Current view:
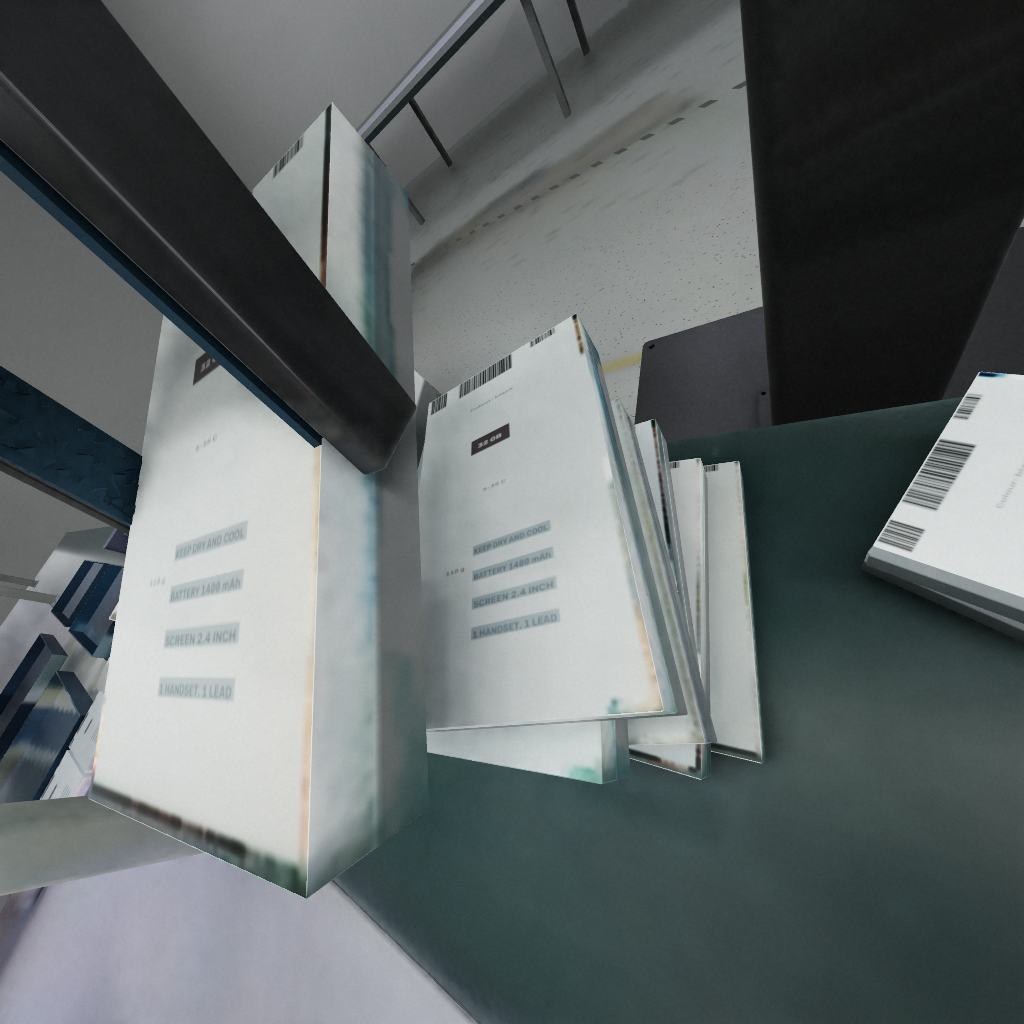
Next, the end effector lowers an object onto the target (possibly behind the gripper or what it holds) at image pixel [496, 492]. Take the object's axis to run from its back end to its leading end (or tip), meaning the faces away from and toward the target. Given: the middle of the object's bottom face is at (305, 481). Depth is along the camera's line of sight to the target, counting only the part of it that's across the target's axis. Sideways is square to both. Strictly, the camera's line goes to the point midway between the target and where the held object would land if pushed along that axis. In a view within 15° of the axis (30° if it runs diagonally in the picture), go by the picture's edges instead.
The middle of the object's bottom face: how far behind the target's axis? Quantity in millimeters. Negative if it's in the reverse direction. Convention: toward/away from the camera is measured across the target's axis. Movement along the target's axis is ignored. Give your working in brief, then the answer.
Leading end at (305, 481), target at (496, 492)
Gap along the axis ≈ 54.1 mm
Pushed straight on, it lands at (434, 547)
Its miss has a component of 22.6 px away from the viewer
Scale that way ≈ 1.71 px/mm
Offset = 22.6 / 1.71 = 13.2 mm
So: 13.2

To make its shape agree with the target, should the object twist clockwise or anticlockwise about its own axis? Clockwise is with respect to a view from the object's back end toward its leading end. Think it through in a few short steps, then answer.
Across its leading end, its midline runs from (292, 779) to (314, 268)
Matched to the target, that would run from (314, 782) to (298, 282)
So it's rolled about 7° clockwise
So: anticlockwise

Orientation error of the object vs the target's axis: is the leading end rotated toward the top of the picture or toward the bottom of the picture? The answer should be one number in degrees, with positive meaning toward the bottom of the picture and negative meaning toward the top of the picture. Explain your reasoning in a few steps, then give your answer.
Leading end at (305, 481)
20 mm back along its center line: (226, 462)
If it were straight, that would be at (230, 443)
The difference has a component of 16.4 px toward the bottom of the picture
At about 4.08 px/mm, that's 16.4 / 4.08 = 4.0 mm
Its back end leans asin(4.0 / 20) = 12° that way, so its leading end points toward the top of the picture
So: -12

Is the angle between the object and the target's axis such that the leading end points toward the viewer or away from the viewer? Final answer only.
away

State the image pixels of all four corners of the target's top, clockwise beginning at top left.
(427, 402), (577, 311), (666, 713), (389, 733)

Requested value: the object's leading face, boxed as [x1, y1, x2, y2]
[205, 192, 429, 810]

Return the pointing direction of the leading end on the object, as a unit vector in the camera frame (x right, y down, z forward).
[0.50, 0.16, 0.85]

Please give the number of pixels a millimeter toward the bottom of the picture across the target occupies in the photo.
2.6

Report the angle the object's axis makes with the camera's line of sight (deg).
60
